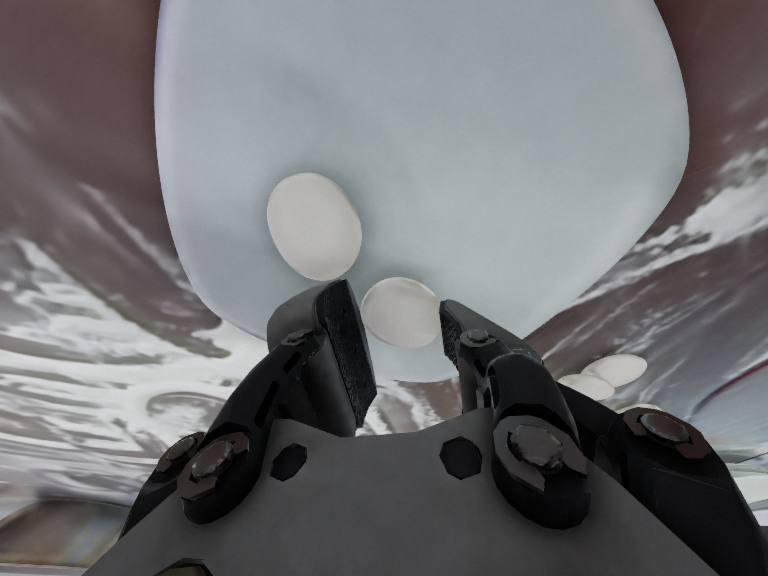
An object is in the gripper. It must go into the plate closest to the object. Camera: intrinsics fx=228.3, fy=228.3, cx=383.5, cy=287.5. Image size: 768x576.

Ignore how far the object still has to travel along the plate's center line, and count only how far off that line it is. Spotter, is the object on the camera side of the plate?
No
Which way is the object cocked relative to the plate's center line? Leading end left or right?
Right
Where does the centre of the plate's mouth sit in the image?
(399, 255)
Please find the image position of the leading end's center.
(402, 312)
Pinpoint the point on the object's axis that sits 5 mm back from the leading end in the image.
(402, 319)
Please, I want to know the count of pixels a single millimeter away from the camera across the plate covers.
2.0
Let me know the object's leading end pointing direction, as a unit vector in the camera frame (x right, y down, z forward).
[0.10, -0.56, 0.82]
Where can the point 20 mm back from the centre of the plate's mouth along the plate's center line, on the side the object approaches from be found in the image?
(402, 280)
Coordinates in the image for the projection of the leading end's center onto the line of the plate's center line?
(400, 263)
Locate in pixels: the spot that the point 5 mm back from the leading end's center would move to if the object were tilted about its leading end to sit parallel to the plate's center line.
(403, 319)
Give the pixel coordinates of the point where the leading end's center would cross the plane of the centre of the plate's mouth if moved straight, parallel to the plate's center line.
(402, 303)
